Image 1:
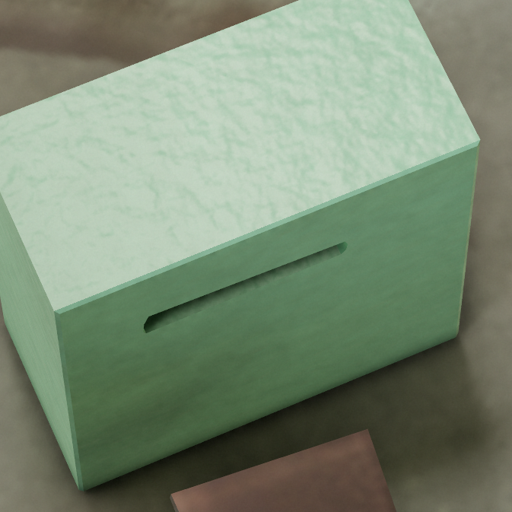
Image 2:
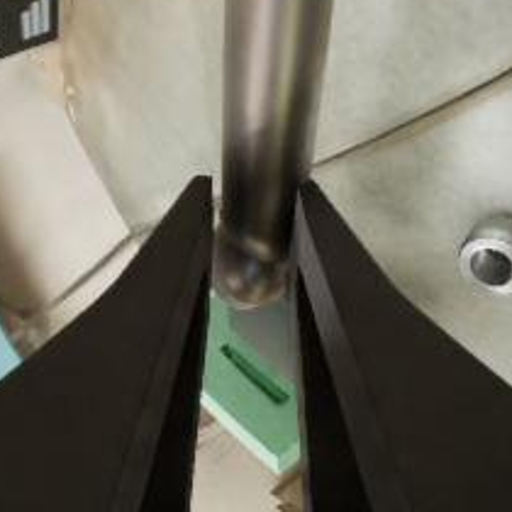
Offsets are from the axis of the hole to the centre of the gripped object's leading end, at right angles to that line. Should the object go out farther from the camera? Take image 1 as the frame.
Yes

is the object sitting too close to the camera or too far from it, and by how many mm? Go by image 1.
too close to the camera, 1.2 mm

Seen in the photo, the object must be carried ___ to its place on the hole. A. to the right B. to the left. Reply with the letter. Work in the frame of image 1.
A

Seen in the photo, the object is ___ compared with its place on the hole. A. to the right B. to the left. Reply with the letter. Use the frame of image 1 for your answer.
B

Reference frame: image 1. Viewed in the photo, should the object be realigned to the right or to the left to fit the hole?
Right

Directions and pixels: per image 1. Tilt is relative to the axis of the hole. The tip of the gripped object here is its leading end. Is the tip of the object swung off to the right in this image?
Yes.

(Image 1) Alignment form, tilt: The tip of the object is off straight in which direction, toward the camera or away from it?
The tip is off straight by 3° toward the camera.

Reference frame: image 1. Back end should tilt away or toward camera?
toward
